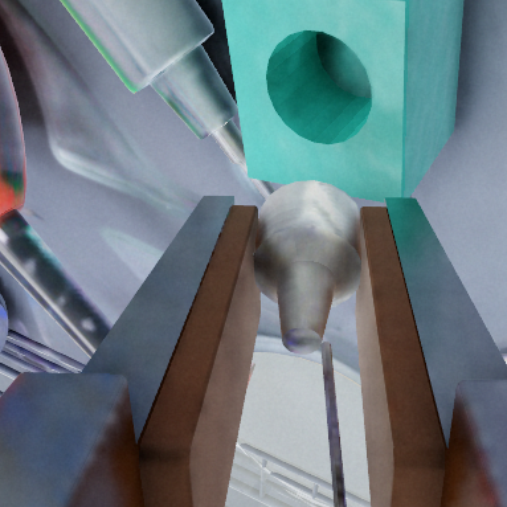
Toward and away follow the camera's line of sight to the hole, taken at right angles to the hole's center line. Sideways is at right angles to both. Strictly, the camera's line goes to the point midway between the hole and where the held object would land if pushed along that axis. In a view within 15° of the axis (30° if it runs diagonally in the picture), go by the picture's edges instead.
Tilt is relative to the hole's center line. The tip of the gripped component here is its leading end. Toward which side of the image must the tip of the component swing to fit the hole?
Right

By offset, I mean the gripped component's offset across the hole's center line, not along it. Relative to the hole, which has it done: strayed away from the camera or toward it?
away

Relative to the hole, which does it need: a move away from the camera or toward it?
toward

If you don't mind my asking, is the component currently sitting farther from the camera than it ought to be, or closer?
farther

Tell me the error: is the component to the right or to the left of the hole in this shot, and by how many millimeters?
To the right, 11.2 millimeters

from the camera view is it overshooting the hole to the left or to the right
to the right
